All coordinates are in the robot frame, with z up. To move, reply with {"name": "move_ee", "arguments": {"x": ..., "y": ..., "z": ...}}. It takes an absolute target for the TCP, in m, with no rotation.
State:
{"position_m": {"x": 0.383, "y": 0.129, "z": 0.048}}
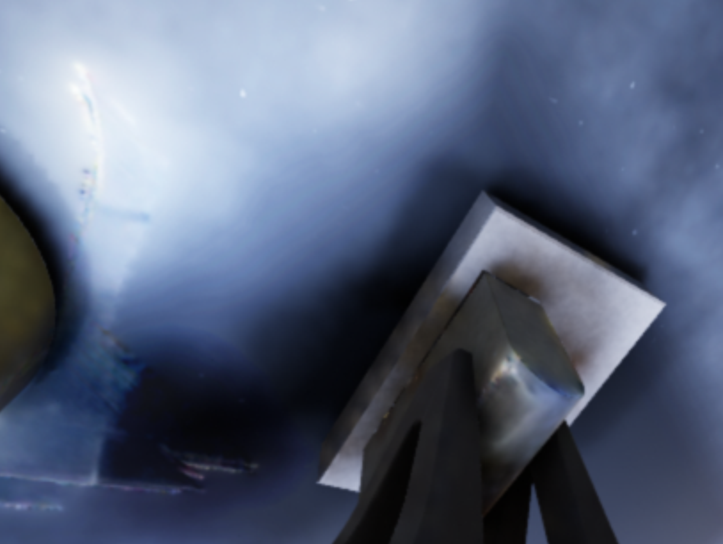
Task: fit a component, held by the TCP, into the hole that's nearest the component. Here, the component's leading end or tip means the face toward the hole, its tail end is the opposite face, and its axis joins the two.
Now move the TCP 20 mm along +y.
{"name": "move_ee", "arguments": {"x": 0.383, "y": 0.149, "z": 0.048}}
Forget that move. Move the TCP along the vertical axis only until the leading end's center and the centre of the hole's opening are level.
{"name": "move_ee", "arguments": {"x": 0.383, "y": 0.129, "z": 0.045}}
